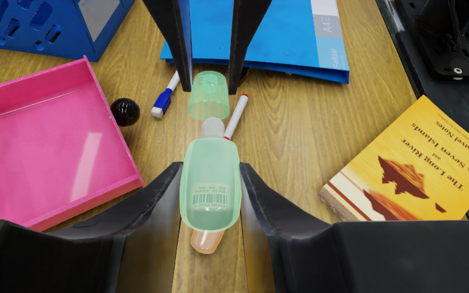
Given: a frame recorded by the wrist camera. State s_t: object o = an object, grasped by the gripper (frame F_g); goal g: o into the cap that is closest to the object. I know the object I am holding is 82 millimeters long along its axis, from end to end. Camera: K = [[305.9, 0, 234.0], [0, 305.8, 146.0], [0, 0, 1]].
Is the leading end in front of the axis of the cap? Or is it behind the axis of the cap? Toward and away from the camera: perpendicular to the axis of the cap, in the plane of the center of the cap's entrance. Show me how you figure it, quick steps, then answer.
Leading end at (213, 117), cap at (208, 111)
Gap along the axis ≈ 1.9 mm
Pushed straight in, it lands at (213, 115)
Its miss has a component of 3.9 px away from the viewer
Scale that way ≈ 1.31 px/mm
Offset = 3.9 / 1.31 = 3.0 mm
Answer: behind

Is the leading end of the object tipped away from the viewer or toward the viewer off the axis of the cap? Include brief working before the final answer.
If it were straight, the object would be seen about 39° from end-on
It's seen about 29° from end-on
Its back end leans 39 - 29 = 10° toward the viewer, so its leading end points away from the viewer
Answer: away

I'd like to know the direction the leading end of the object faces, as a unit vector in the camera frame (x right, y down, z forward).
[-0.04, -0.57, 0.82]

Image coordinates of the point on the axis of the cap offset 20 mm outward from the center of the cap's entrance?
(207, 134)

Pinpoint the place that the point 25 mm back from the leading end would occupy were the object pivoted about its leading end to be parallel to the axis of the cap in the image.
(212, 146)
